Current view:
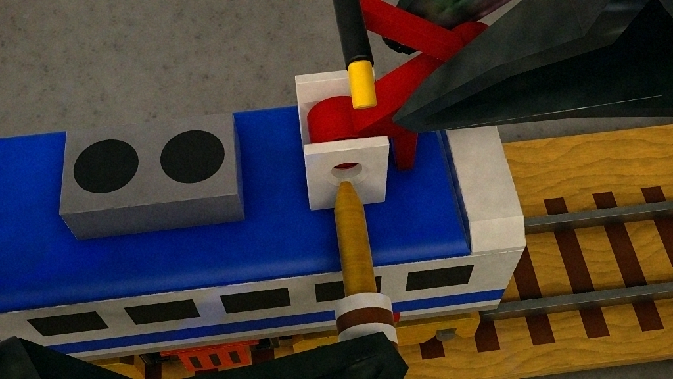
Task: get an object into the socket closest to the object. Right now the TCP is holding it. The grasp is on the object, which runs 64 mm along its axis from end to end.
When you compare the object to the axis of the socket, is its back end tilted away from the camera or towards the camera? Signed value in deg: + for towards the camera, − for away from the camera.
3

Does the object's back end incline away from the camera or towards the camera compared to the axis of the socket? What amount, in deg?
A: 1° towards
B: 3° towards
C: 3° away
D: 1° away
B

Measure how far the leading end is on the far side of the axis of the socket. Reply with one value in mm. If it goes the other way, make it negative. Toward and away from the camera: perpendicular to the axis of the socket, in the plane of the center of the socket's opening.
2.9
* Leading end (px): (345, 184)
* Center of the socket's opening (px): (347, 173)
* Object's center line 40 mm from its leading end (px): (364, 321)
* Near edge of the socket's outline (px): (345, 164)
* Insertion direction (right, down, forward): [-0.12, -0.86, 0.50]
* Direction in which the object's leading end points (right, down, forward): [-0.11, -0.83, 0.54]
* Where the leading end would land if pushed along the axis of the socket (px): (344, 179)
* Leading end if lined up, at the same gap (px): (348, 178)
